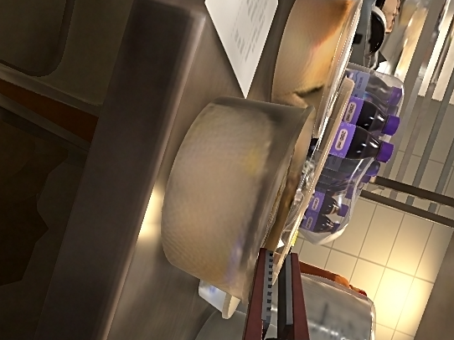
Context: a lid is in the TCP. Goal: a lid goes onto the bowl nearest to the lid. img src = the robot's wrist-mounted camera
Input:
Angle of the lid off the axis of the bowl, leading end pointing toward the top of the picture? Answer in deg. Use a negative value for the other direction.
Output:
+3.3
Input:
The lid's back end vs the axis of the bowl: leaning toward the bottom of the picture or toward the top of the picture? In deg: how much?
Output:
Down, 3.3°
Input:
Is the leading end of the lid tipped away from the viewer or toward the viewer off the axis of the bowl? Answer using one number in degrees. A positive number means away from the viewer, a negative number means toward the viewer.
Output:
-1.2
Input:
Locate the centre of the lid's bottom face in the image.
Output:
[303, 186]
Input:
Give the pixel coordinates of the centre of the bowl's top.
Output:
[283, 210]
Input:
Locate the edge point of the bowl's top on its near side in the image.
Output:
[269, 213]
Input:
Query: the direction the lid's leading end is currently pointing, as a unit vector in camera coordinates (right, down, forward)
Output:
[-0.93, -0.37, 0.08]
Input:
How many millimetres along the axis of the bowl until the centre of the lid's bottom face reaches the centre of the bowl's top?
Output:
7.7 mm
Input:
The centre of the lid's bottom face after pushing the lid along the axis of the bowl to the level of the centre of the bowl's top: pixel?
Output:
[292, 183]
